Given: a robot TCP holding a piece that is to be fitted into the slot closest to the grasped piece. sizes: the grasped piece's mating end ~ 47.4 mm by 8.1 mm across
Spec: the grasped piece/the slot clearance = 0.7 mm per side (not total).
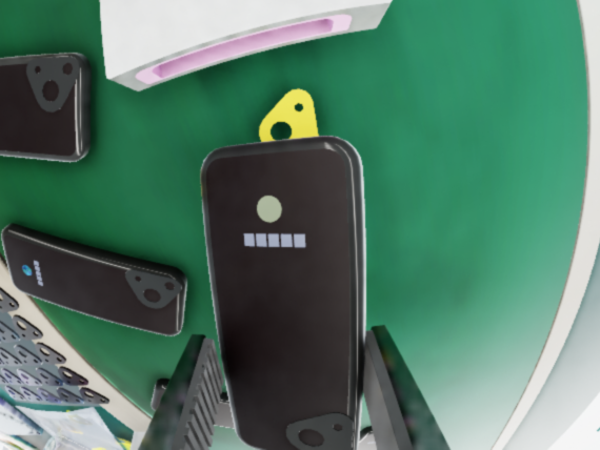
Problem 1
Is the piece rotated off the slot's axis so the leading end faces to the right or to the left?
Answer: Right
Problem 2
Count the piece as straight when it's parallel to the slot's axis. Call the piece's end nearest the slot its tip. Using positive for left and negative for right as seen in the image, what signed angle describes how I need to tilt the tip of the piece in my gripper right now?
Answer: 10°
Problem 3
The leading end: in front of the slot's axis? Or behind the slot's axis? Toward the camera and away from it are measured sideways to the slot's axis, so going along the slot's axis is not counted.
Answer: Behind
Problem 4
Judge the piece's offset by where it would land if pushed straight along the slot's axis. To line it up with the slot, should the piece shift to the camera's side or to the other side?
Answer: the camera's side
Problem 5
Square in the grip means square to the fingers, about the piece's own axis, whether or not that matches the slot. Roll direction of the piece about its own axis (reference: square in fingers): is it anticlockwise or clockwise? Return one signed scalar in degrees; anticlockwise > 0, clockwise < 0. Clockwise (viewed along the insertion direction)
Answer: 20
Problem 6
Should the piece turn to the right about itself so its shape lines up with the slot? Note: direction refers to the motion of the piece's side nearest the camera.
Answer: Yes
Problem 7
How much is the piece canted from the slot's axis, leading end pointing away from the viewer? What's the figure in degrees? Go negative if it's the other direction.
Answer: 1
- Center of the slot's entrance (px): (240, 45)
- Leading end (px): (273, 141)
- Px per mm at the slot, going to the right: 3.9
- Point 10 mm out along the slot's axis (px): (249, 80)
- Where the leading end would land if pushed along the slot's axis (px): (252, 56)
